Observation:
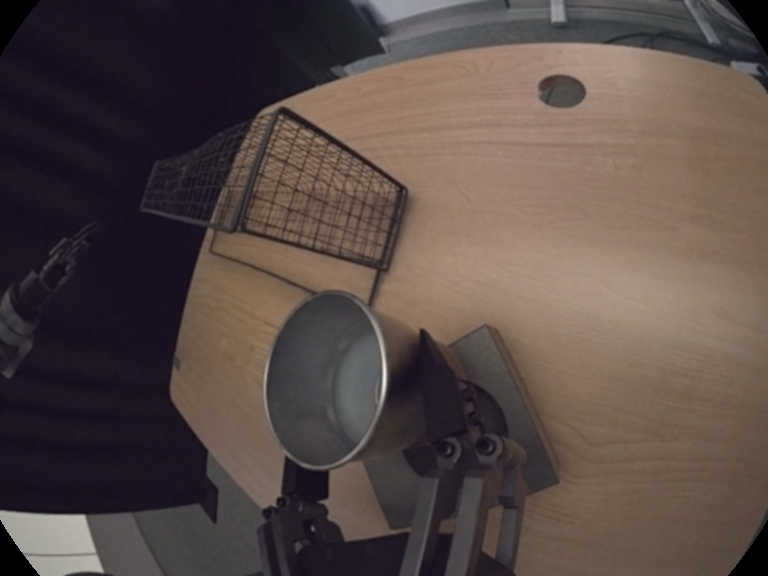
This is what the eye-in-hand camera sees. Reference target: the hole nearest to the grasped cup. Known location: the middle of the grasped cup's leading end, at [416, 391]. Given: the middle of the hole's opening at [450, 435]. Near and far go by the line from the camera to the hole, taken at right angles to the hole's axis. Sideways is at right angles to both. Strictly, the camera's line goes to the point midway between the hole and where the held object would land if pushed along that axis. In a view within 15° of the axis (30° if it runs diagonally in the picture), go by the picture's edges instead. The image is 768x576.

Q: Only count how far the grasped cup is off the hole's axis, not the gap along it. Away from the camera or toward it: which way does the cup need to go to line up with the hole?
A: toward
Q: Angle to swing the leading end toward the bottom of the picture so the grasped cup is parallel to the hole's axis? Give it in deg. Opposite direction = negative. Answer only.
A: -8.7
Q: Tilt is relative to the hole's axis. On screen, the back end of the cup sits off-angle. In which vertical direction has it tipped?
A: Up
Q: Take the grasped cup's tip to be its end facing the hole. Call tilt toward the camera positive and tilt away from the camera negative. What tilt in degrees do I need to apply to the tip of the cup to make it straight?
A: -2.9°
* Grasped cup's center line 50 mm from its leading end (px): [364, 385]
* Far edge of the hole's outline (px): [401, 450]
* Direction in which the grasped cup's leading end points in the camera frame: [0.60, 0.32, 0.73]
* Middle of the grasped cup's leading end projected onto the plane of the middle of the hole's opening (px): [421, 390]
